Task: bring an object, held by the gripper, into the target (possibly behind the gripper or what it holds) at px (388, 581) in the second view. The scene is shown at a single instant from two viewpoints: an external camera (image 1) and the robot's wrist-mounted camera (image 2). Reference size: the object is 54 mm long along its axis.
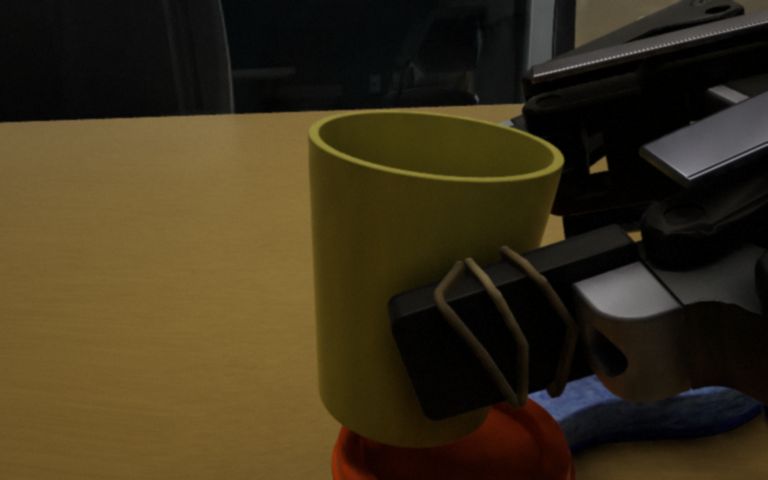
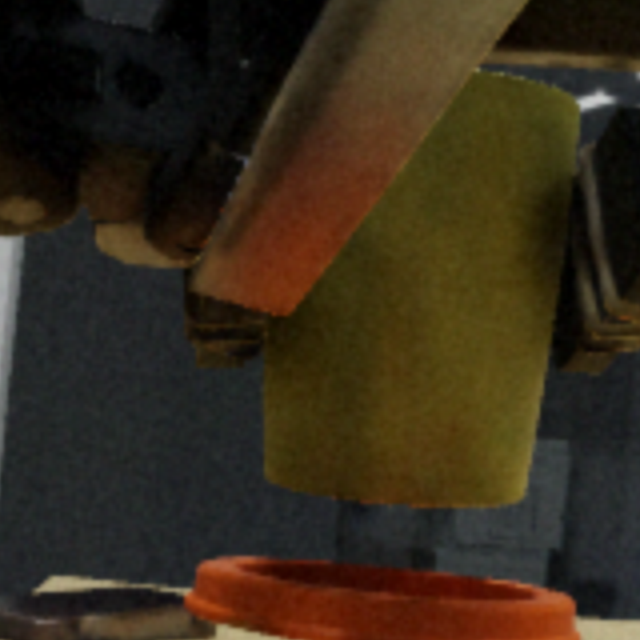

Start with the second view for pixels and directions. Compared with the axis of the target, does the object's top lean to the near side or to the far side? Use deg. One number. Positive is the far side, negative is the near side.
-6
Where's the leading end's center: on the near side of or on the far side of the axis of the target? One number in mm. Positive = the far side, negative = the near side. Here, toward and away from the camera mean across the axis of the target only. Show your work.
The second view: leading end at (393, 488), target at (388, 581)
The first view: leading end at (404, 390), target at (451, 437)
Let g be the gap along the axis, d the offset away from the second view's camera, and s the offset to the right in the second view
s ≈ -0.4 mm
In the second view it looks 12.7 mm out along the axis: 1.0 g + 0.08 d = 12.7
In the first view it looks -10.0 mm across the axis (right is positive): -1.0 d - 0.02 s = -10.0
Solving: g = 11.9 mm, d = 10.0 mm
=> +10.0
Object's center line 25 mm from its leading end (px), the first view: (417, 284)
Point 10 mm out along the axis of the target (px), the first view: (452, 399)
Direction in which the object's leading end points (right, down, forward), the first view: [-0.09, 0.92, 0.39]
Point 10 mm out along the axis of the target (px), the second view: (395, 504)
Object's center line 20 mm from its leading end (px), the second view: (405, 343)
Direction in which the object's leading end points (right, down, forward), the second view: [-0.07, 1.00, 0.02]
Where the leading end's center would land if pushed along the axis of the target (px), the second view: (385, 574)
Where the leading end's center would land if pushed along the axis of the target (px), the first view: (405, 437)
